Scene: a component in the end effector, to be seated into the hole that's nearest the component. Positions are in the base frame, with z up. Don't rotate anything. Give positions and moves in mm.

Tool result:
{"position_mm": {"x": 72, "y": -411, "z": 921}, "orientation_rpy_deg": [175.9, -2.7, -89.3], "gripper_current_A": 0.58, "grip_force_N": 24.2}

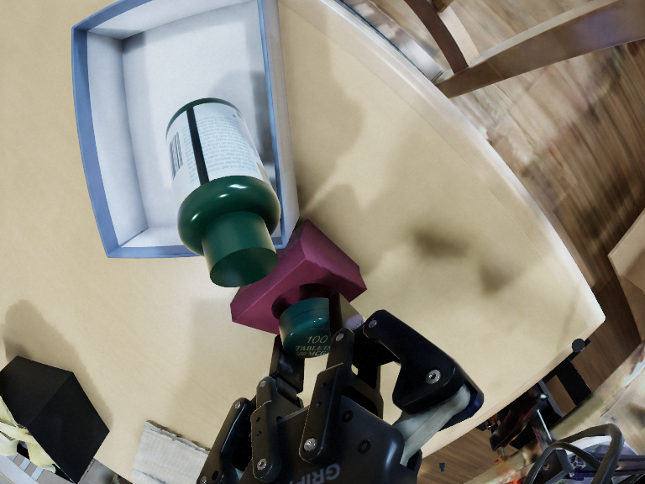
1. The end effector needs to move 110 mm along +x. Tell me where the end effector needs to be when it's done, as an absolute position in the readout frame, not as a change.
{"x": 182, "y": -411, "z": 921}
